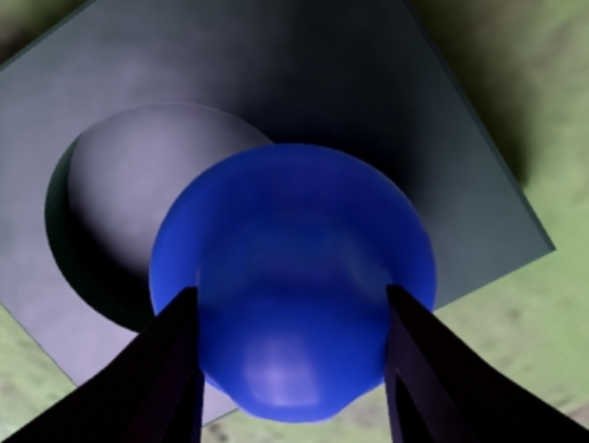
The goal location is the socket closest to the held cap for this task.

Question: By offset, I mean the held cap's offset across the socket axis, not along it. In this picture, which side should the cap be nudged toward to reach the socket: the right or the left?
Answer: It should be nudged toward the left.
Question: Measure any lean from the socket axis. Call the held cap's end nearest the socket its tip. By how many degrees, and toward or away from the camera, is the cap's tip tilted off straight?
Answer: 5 degrees, away from the camera.
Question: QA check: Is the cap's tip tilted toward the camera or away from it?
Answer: The tip is tilted 5° away from the camera.
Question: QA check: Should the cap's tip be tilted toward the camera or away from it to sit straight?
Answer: The tip should be tilted 5° toward the camera.
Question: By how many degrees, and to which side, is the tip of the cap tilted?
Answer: 2° to the right
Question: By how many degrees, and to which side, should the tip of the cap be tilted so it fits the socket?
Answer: 2° to the left
